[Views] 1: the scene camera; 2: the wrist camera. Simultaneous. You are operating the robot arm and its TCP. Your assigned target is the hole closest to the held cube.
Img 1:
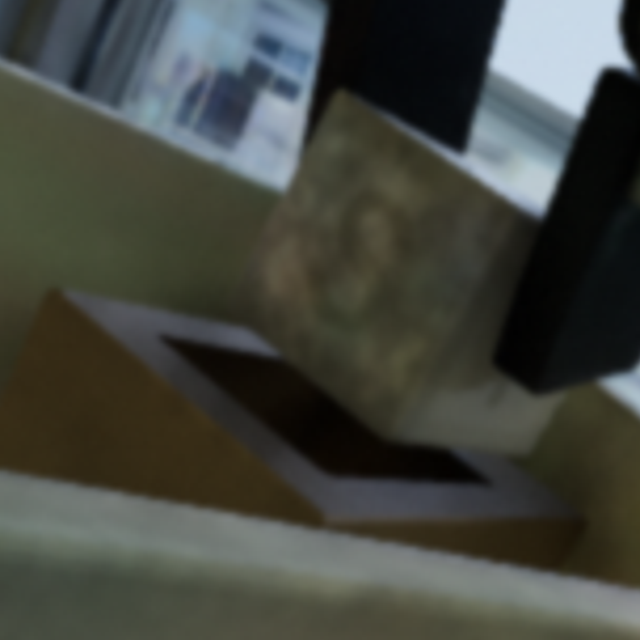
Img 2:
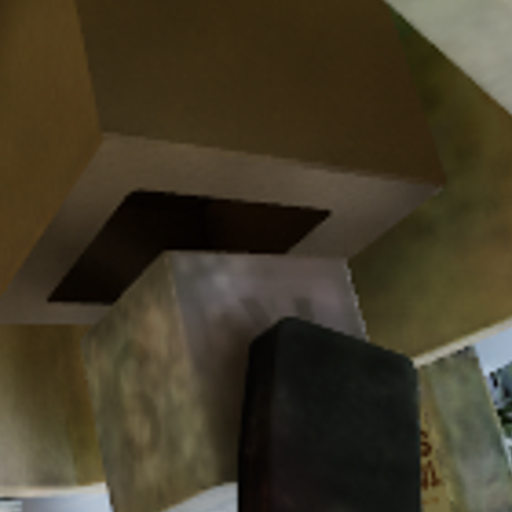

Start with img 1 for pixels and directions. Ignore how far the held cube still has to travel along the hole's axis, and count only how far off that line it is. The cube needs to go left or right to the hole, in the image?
Left
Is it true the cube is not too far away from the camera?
No
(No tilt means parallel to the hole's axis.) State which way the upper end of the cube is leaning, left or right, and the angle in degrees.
Right, 2 degrees
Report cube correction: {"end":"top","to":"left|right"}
{"end":"top","to":"left"}
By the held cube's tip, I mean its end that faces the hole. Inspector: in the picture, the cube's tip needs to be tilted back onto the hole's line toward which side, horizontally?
Right
